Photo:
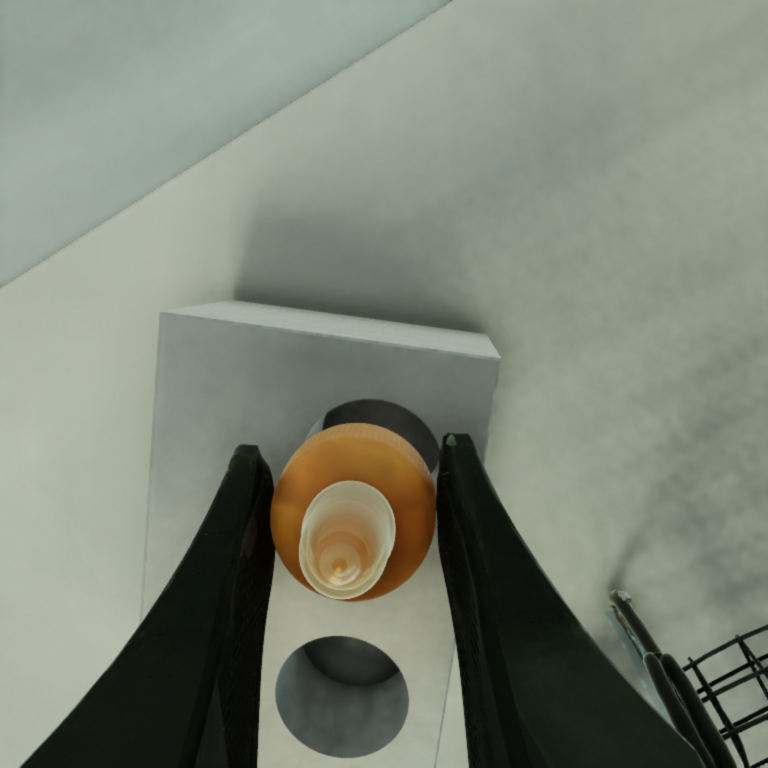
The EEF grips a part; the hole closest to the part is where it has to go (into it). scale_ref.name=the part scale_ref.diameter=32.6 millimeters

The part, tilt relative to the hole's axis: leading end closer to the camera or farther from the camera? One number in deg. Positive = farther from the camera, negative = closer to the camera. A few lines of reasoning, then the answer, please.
Leading end at (356, 501)
30 mm back along its center line: (346, 526)
If it were straight, that would be at (333, 564)
The difference has a component of 37.5 px closer to the camera
At about 5.72 px/mm, that's 37.5 / 5.72 = 6.6 mm
Its rear end leans asin(6.6 / 30) = 13° that way, so its leading end points farther from the camera
=> 13
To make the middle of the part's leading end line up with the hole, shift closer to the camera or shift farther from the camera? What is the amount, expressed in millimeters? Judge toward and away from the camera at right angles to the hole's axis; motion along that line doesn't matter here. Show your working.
Leading end at (356, 501), hole at (370, 469)
Gap along the axis ≈ 17.0 mm
Pushed straight in, it lands at (366, 476)
Its miss has a component of 7.9 px farther from the camera
Scale that way ≈ 4.12 px/mm
Offset = 7.9 / 4.12 = 1.9 mm
=> Closer, 1.9 mm
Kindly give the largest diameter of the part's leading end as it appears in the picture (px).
158 px
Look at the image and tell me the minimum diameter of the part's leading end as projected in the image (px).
156 px
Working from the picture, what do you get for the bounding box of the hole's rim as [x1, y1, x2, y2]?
[300, 399, 442, 537]
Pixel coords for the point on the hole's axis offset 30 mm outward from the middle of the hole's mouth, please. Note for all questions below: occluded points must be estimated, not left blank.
(353, 517)
